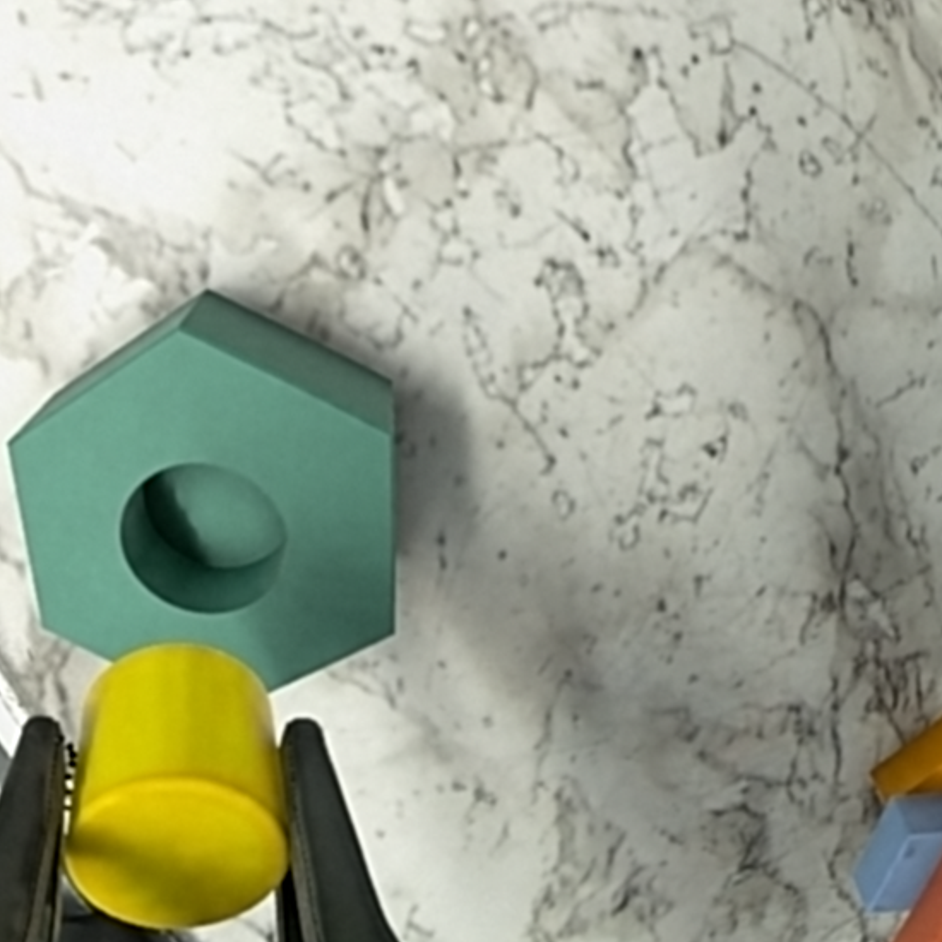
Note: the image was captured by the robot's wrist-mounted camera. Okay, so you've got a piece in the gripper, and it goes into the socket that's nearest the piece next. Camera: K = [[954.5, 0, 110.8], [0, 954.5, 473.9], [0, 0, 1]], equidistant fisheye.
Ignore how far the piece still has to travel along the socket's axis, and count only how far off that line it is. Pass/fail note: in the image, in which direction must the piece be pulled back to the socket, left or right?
Left

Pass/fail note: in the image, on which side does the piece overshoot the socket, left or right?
Right

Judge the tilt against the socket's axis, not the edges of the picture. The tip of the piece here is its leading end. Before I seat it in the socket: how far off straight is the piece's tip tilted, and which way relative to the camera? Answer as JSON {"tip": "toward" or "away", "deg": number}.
{"tip": "away", "deg": 3.6}

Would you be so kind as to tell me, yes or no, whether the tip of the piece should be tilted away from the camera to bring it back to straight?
No

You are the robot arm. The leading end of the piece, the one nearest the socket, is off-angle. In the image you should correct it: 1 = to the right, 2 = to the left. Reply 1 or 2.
1

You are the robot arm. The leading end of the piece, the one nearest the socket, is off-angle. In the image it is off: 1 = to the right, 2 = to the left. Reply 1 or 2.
2

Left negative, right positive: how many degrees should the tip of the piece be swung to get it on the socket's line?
11.7°

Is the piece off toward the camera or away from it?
away

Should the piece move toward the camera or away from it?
toward

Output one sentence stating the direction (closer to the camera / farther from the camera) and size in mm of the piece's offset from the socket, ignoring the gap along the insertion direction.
The piece is 10.3 mm farther from the camera.
